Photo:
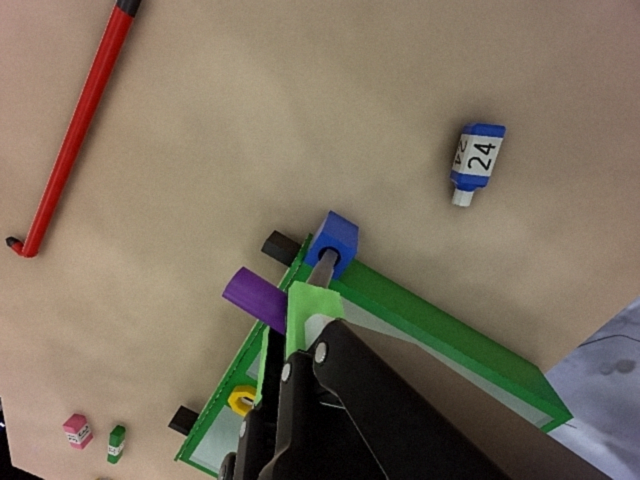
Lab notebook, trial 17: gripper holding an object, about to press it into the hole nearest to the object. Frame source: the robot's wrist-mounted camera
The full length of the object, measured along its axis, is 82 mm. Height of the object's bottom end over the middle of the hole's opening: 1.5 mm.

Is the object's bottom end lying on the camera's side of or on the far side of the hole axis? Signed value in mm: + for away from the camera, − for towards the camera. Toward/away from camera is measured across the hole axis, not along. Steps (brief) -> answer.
Leading end at [330, 254], hole at [329, 256]
Gap along the axis ≈ 1.5 mm
Pushed straight in, it lands at [331, 253]
Its miss has a component of 4.1 px towards the camera
Scale that way ≈ 1.29 px/mm
Offset = 4.1 / 1.29 = 3.2 mm
So: -3.2
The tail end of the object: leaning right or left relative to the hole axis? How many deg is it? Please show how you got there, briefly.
Leading end at [330, 254]
30 mm back along its center line: [321, 275]
If it were straight, that would be at [324, 276]
The difference has a component of 3.8 px left
At about 1.72 px/mm, that's 3.8 / 1.72 = 2.2 mm
Its tail end leans asin(2.2 / 30) = 4° that way, so its leading end points right
So: left, 4°
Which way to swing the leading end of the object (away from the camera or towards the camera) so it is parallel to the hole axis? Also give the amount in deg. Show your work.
If it were straight, the object would be seen about 27° from end-on
It's seen about 26° from end-on
Its tail end leans 27 - 26 = 1° towards the camera, so its leading end points away from the camera
So: towards, 1°
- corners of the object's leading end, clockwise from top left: [329, 247], [337, 253], [332, 260], [324, 255]
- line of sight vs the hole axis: 27°
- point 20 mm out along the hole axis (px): [325, 271]
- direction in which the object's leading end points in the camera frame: [0.22, -0.36, 0.91]
